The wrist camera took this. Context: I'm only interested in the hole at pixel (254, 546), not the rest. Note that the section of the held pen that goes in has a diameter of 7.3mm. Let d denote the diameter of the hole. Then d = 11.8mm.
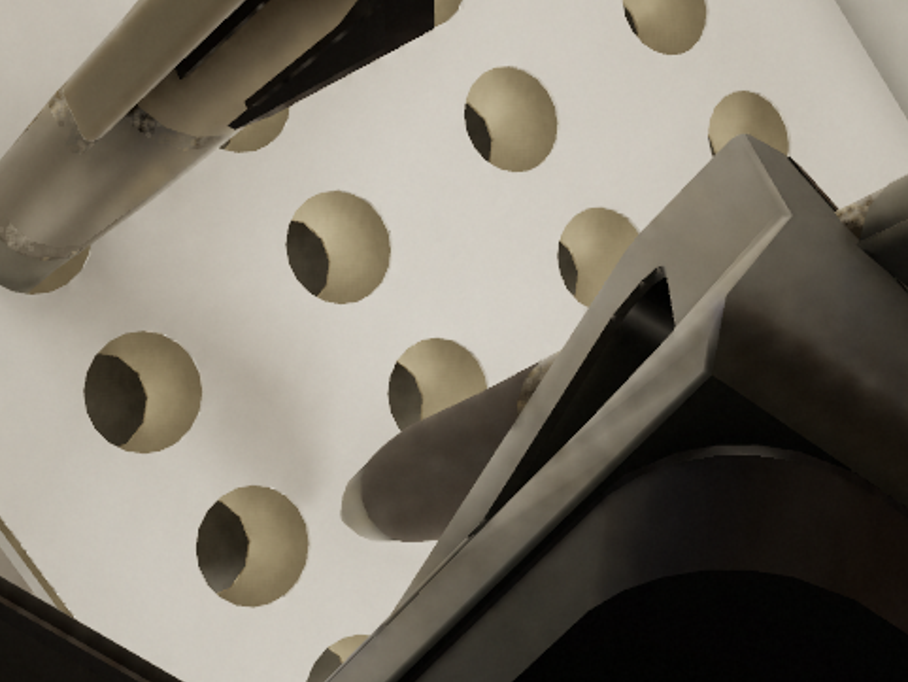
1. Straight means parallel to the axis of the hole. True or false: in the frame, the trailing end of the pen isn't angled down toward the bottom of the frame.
True

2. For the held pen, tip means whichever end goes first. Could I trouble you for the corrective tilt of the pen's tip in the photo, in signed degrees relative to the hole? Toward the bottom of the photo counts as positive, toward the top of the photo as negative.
-7°

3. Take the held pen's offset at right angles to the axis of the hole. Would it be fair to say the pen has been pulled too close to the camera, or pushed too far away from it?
pushed

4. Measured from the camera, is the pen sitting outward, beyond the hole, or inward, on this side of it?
Outward

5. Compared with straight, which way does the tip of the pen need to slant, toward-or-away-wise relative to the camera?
Toward the camera

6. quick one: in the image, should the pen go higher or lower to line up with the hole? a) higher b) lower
b

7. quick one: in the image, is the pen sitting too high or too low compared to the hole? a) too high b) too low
a

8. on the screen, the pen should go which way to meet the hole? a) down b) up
a
